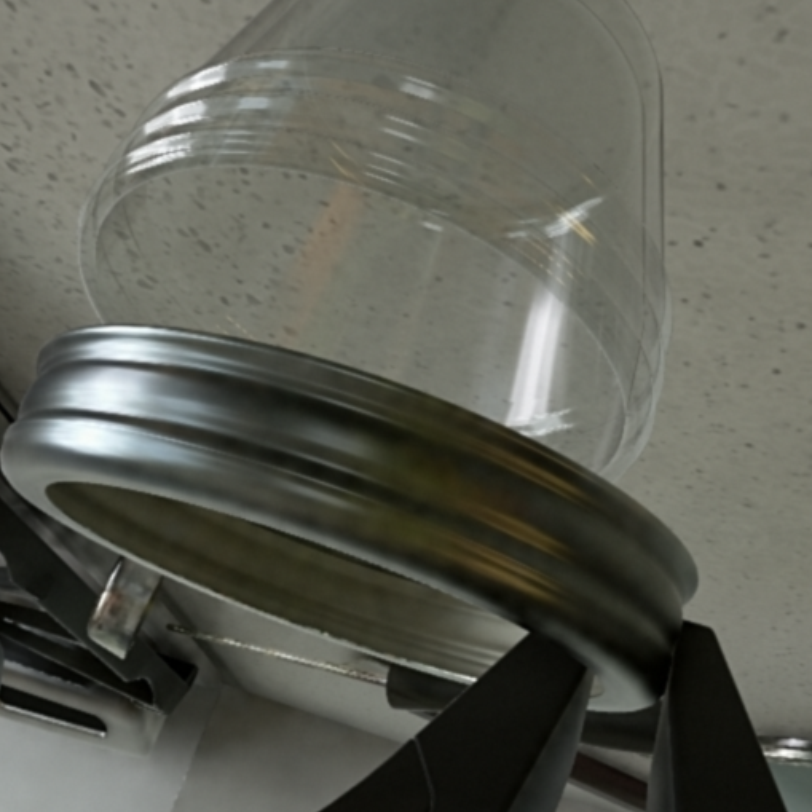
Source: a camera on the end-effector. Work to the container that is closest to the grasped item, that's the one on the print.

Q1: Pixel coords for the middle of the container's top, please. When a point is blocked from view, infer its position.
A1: (344, 372)
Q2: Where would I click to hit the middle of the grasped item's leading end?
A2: (355, 489)
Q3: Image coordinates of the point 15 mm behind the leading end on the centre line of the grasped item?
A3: (317, 598)
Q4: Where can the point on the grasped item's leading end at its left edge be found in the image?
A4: (45, 374)
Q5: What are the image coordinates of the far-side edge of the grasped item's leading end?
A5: (324, 544)
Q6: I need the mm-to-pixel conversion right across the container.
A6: 7.2
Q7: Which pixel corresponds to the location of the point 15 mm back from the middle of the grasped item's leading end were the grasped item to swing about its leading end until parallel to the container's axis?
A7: (315, 593)
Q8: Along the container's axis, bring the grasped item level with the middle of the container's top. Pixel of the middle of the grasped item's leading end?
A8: (387, 406)
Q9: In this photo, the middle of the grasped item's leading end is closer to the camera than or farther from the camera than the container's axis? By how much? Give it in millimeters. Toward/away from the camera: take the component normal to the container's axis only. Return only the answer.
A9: farther, 5 mm
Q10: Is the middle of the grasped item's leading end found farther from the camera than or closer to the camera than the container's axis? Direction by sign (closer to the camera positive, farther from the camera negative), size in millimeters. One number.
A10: -5
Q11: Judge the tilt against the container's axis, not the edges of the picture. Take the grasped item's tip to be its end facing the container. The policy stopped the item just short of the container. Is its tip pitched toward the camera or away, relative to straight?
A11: Its tip is pitched toward the camera.
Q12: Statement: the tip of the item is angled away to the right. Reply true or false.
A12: false
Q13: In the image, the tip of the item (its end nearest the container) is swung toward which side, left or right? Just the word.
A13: left
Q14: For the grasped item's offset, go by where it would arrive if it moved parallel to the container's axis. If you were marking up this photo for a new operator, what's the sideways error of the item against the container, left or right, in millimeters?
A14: Right, 7 mm
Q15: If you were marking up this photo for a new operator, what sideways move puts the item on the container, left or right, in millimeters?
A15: Left, 7 mm
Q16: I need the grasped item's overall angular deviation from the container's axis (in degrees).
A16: 9°
